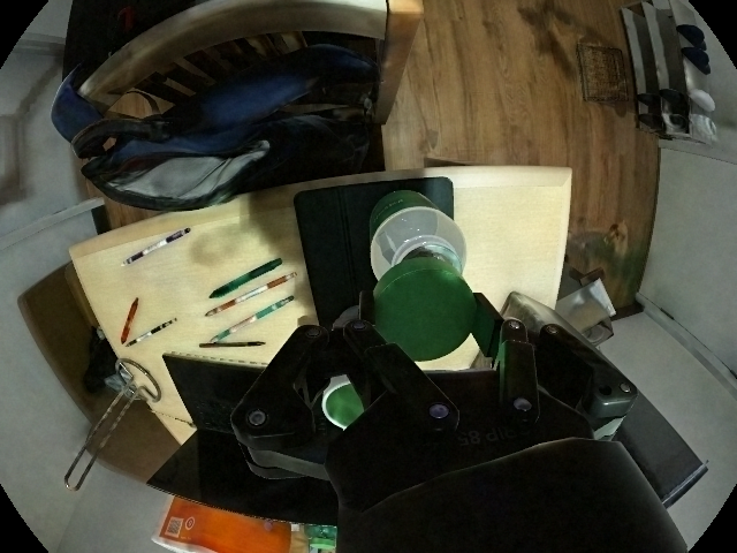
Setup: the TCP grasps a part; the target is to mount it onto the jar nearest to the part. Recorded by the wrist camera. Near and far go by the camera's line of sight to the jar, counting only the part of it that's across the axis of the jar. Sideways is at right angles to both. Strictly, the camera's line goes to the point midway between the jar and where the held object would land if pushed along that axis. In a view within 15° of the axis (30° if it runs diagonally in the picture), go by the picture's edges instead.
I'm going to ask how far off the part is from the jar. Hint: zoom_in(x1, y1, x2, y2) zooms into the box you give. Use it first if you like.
zoom_in(320, 210, 490, 380)
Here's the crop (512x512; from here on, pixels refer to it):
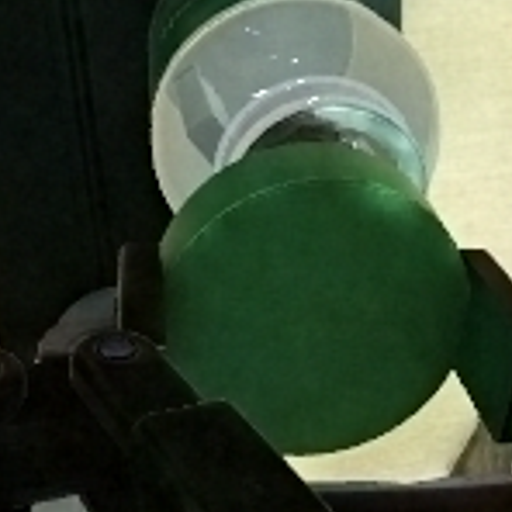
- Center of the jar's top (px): (330, 203)
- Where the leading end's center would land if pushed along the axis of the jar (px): (278, 213)
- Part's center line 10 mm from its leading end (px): (311, 309)
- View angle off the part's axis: 29 deg
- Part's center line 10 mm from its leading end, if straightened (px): (312, 311)
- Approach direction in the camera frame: [-0.01, -0.42, 0.91]
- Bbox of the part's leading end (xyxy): [152, 141, 446, 408]
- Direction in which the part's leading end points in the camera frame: [0.01, -0.37, 0.93]
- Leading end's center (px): (303, 285)
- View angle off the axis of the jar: 28 deg
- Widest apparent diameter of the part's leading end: 298 px
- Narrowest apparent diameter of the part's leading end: 261 px
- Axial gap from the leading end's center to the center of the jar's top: 32.8 mm
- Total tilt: 4 deg
